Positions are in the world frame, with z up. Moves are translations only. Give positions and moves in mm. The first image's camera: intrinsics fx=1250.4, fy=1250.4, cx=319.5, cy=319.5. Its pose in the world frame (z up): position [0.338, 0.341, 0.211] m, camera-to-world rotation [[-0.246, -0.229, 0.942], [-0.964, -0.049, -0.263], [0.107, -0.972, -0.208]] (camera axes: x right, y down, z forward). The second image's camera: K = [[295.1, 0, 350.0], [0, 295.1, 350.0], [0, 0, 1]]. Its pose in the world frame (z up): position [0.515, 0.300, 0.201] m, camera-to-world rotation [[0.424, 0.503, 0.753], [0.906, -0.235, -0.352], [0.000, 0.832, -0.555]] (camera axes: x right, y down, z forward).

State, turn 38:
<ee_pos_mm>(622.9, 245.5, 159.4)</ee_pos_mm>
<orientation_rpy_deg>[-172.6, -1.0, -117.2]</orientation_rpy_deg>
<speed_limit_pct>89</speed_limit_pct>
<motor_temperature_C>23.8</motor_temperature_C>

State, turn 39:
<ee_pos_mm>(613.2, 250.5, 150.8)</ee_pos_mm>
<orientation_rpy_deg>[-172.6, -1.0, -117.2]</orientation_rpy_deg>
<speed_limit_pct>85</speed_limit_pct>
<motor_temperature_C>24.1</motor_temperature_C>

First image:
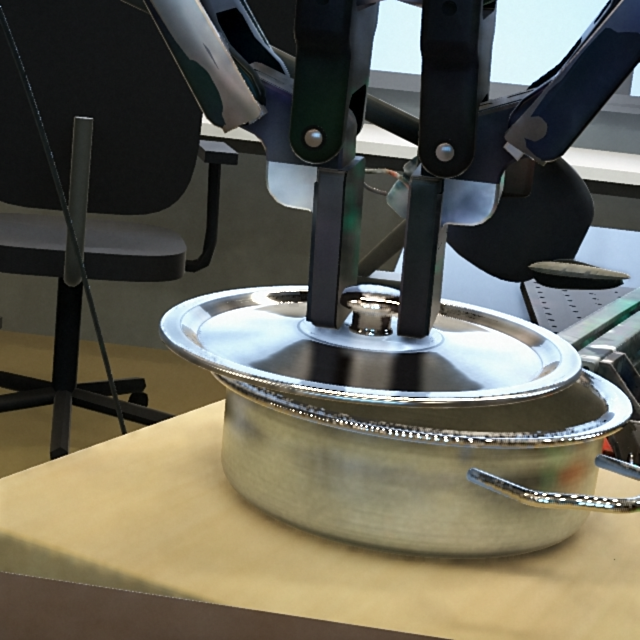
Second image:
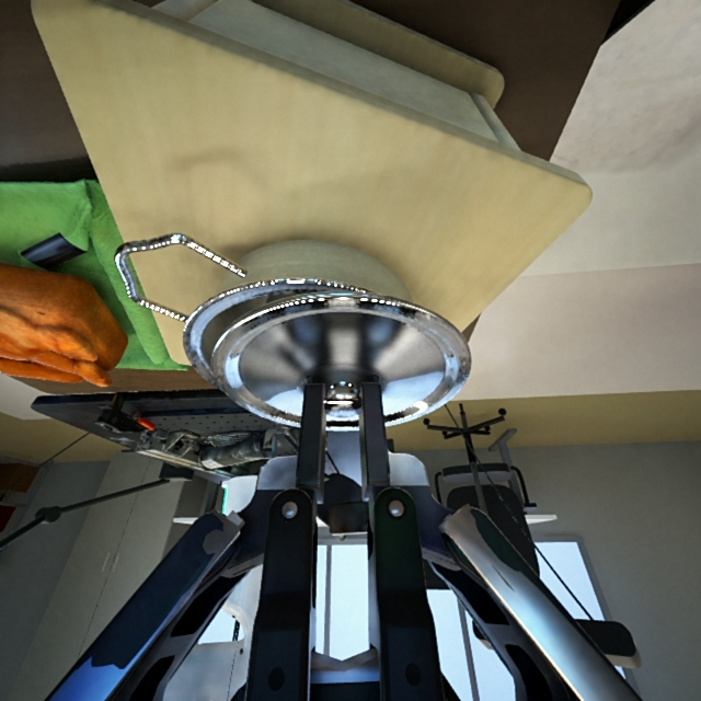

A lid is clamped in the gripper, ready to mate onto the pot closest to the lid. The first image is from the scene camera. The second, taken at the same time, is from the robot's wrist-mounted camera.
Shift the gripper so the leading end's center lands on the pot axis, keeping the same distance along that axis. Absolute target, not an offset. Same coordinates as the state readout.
(608.5, 239.3, 150.8)
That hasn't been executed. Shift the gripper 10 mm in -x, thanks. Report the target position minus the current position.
(-10.0, 0.0, 0.0)
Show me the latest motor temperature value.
24.1 C
